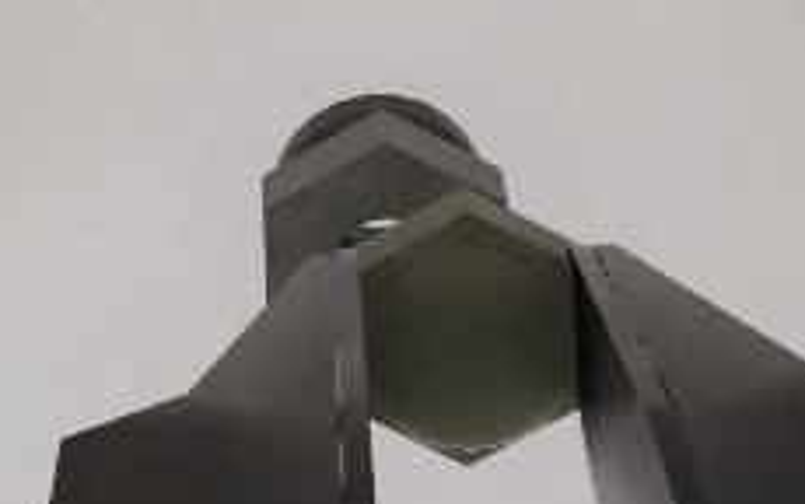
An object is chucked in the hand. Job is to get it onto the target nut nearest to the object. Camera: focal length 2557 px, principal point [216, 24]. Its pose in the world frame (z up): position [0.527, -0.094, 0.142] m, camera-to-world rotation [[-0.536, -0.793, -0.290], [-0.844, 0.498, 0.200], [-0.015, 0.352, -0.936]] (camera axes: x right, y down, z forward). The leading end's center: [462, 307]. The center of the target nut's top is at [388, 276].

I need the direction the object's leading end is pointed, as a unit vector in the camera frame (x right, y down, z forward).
[0.02, -0.35, 0.94]
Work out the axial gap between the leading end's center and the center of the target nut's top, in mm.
8 mm
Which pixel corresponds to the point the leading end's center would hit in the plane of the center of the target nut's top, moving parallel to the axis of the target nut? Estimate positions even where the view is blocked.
[451, 240]
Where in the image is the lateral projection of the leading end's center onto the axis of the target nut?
[395, 344]
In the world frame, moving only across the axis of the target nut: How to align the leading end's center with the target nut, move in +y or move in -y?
+y
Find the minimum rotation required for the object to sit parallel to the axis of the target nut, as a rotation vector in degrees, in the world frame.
[0, 0, 0]
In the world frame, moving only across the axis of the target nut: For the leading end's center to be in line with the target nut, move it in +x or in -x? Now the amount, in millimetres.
0 mm
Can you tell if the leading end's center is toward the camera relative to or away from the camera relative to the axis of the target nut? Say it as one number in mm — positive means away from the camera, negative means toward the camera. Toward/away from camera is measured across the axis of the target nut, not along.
-2
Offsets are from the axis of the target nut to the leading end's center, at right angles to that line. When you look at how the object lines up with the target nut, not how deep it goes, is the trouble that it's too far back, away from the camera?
No
